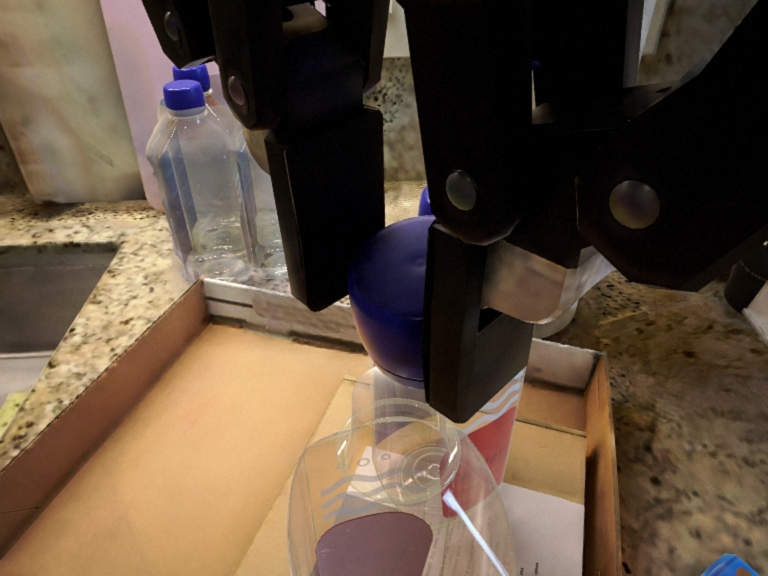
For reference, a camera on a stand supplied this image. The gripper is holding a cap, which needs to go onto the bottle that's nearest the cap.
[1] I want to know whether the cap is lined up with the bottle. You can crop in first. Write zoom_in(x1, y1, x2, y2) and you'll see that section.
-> zoom_in(290, 210, 570, 490)
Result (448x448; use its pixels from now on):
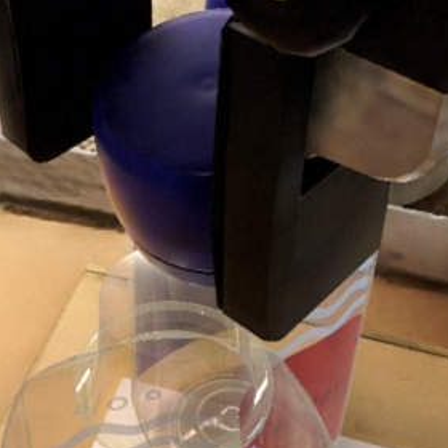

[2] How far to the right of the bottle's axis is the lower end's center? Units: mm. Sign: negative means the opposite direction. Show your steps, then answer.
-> Lower end at (231, 195), bottle at (175, 297)
Gap along the axis ≈ 19.5 mm
Pushed straight on, it lands at (224, 295)
Its miss has a component of 49.5 px right
Scale that way ≈ 6.78 px/mm
Offset = 49.5 / 6.78 = 7.3 mm
So: 7.3

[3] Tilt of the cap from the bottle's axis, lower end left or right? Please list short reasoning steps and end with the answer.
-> Lower end at (231, 195)
20 mm back along its center line: (210, 93)
If it were straight, that would be at (240, 69)
The difference has a component of 28.7 px left
At about 8.39 px/mm, that's 28.7 / 8.39 = 3.4 mm
Its upper end leans asin(3.4 / 20) = 10° that way, so its lower end points right
So: right

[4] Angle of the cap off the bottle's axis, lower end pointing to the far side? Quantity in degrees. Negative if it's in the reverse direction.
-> 13

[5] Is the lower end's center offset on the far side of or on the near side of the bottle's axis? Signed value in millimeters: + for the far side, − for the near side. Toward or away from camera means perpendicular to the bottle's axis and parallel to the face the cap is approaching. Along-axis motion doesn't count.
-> 0.8

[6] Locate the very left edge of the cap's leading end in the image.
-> (123, 201)

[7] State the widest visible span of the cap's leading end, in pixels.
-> 223 px

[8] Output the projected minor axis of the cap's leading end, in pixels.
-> 177 px

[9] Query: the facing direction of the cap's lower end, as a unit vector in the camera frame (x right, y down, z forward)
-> [0.19, 0.66, 0.73]
